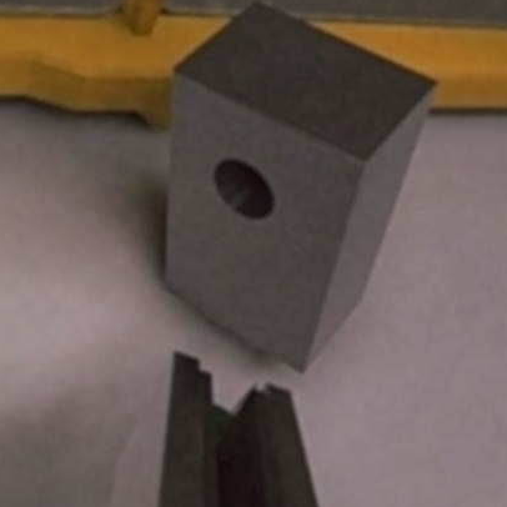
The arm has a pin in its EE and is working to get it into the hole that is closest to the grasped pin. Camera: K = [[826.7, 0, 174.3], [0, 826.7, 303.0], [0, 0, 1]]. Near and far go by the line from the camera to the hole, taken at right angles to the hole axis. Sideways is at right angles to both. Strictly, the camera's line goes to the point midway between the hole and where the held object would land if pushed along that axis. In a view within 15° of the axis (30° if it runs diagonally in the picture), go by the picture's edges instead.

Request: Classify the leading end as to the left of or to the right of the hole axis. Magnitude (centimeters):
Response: 2.39 cm right

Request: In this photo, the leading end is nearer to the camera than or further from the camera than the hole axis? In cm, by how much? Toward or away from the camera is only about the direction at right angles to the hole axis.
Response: 0.76 cm further

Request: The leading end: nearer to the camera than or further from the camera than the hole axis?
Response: further

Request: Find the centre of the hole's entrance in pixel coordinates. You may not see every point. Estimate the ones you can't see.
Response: (243, 189)

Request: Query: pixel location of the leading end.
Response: (258, 382)

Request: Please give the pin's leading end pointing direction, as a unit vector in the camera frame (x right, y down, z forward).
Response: [0.61, -0.63, 0.48]

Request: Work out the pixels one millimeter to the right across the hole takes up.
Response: 5.7

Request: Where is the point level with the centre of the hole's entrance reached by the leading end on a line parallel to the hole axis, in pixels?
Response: (326, 299)

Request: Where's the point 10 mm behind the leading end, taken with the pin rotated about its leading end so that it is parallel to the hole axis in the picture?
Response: (224, 424)

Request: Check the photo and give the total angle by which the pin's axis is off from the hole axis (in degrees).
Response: 1
